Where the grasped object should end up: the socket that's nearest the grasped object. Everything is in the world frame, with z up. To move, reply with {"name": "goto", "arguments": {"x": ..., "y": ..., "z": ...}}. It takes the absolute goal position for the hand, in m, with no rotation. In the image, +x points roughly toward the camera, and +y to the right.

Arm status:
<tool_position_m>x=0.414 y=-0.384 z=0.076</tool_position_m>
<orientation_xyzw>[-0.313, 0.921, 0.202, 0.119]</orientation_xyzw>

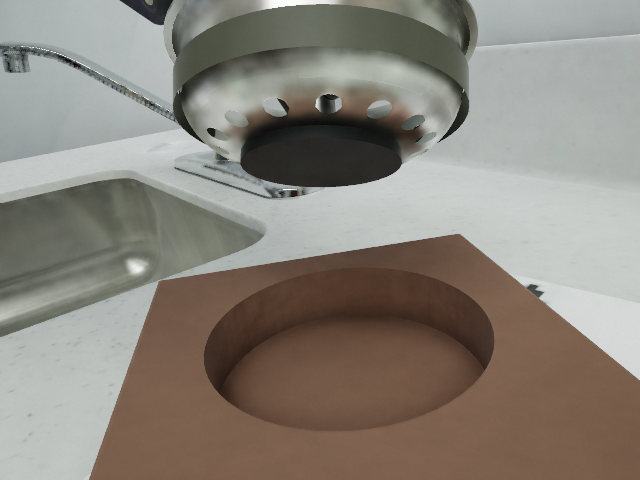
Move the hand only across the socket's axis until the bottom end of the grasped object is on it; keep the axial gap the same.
{"name": "goto", "arguments": {"x": 0.424, "y": -0.383, "z": 0.076}}
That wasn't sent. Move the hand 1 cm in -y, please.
{"name": "goto", "arguments": {"x": 0.414, "y": -0.394, "z": 0.076}}
